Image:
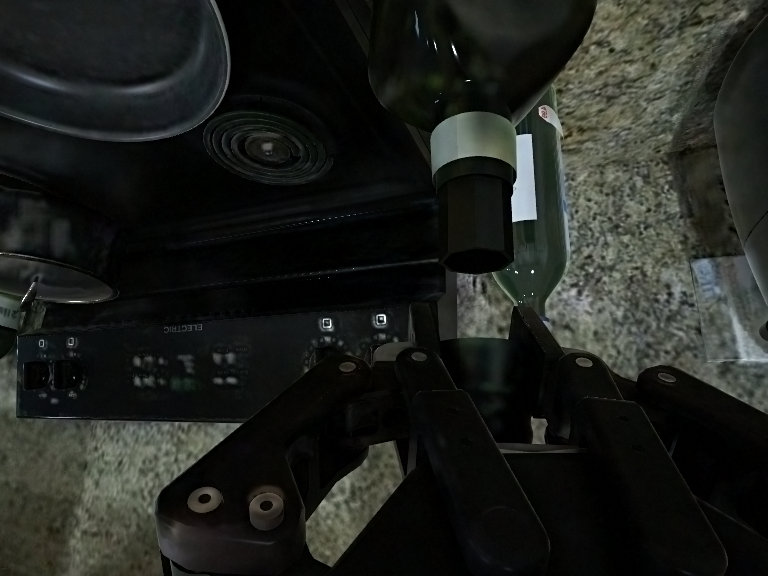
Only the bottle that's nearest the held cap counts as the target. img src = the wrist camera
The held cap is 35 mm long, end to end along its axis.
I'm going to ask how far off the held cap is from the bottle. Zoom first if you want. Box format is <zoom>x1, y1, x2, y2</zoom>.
<zoom>330, 160, 620, 450</zoom>
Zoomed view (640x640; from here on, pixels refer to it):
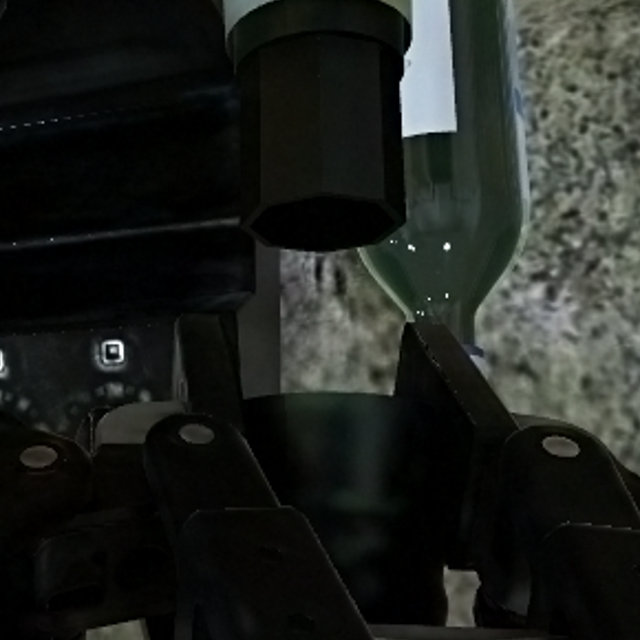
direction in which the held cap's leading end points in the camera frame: [0.03, -0.95, 0.32]

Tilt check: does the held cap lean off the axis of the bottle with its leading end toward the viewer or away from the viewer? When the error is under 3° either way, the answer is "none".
none
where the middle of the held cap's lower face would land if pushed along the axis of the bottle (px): (321, 220)
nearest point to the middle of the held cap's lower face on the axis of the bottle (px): (325, 416)
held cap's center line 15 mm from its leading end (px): (328, 519)
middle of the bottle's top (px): (321, 224)
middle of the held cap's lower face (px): (325, 414)
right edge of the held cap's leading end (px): (435, 413)
